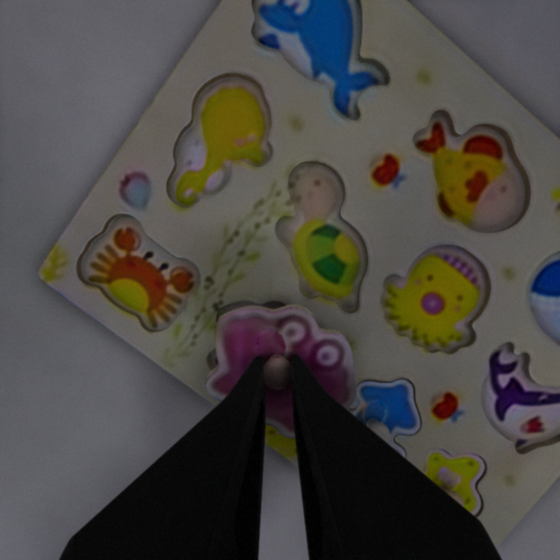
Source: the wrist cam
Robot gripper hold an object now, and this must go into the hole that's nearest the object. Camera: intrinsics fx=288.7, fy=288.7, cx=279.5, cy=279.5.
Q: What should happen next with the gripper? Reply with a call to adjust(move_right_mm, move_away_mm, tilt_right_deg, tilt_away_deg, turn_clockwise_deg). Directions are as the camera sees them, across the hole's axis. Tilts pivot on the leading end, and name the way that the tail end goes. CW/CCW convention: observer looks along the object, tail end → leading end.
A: adjust(-7.8, 5.9, -1, -5, 0)
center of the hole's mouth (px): [265, 350]
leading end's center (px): [282, 366]
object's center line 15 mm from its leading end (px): [284, 386]
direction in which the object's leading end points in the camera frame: [-0.04, -0.19, 0.98]
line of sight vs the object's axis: 27.9°
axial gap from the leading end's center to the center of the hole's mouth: 36 mm
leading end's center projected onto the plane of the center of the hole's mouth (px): [280, 339]
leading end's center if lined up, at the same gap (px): [263, 379]
